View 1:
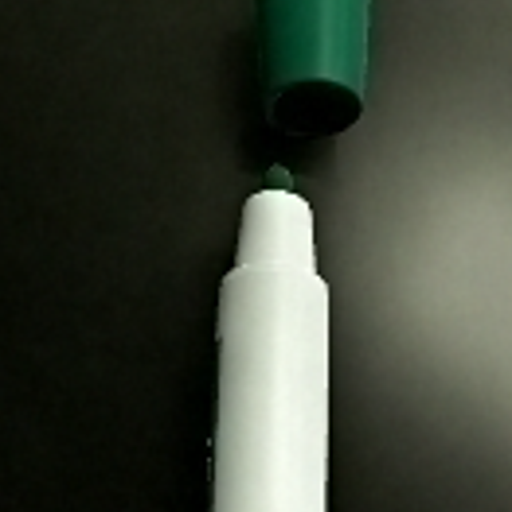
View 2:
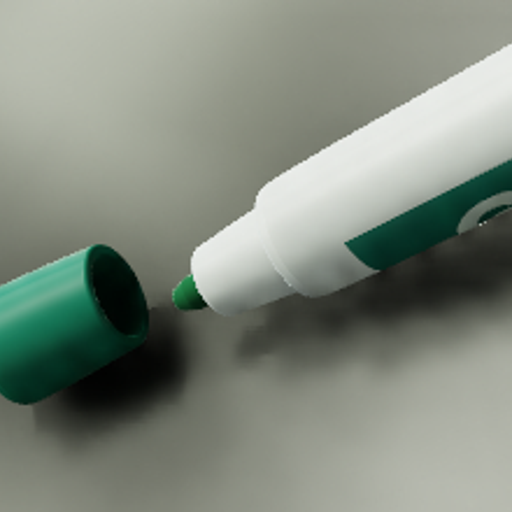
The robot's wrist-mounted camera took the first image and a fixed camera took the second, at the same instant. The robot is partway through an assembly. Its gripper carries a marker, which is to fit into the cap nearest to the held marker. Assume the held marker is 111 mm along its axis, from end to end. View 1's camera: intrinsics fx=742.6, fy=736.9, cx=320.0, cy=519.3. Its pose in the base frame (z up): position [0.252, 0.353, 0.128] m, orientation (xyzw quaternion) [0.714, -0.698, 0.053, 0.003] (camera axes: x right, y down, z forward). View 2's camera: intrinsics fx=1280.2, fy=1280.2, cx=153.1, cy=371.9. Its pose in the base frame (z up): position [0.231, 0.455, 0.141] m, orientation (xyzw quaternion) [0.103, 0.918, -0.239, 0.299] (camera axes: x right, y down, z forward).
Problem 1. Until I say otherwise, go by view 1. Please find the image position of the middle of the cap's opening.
(312, 111)
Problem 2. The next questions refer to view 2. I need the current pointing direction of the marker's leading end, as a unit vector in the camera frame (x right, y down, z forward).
[-0.74, 0.36, 0.57]
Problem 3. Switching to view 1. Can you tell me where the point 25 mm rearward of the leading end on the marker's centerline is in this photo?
(273, 312)
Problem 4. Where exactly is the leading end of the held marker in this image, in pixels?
(278, 170)
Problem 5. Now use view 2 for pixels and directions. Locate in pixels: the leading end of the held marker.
(178, 301)
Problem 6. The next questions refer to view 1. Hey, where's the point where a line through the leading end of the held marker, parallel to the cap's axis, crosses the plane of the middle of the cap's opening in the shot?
(279, 111)
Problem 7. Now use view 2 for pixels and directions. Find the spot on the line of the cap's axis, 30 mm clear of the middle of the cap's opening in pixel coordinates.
(288, 218)
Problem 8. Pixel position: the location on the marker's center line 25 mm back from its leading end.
(316, 229)
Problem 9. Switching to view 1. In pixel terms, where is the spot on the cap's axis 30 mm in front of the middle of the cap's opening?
(308, 287)
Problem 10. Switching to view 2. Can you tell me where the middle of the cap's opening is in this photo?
(119, 294)
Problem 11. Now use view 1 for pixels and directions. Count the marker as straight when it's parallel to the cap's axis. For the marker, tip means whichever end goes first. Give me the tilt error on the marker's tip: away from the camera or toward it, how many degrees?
Away from the camera, 6°
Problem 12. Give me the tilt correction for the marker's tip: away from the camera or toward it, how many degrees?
Toward the camera, 6°
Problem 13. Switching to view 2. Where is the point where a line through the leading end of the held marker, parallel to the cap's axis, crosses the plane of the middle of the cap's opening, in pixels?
(122, 325)
